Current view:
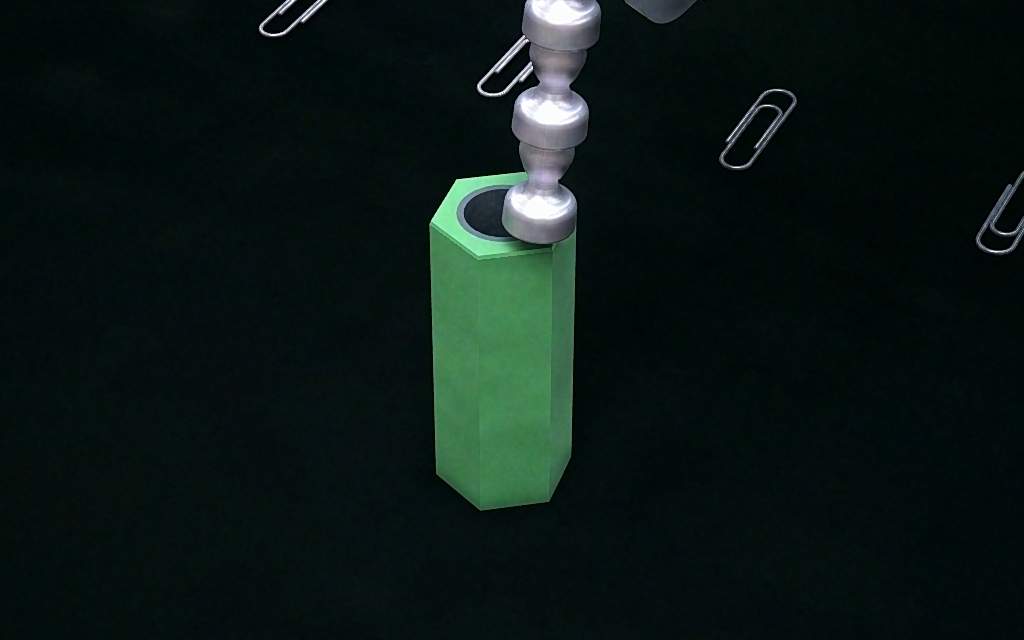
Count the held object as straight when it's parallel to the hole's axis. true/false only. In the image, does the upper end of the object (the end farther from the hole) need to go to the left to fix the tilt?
true
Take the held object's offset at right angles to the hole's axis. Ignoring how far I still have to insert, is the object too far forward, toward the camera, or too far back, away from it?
It's too far forward.
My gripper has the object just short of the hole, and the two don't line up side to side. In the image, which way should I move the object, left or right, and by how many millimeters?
Left, 5.1 mm
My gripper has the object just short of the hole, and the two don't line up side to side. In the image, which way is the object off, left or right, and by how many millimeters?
Right, 5.1 mm
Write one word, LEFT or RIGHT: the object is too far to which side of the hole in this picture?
RIGHT
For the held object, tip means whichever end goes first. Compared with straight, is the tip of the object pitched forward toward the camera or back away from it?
The tip is pitched forward toward the camera.
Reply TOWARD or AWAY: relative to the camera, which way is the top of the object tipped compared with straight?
AWAY
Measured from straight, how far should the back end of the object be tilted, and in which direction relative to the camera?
4.1°, toward the camera
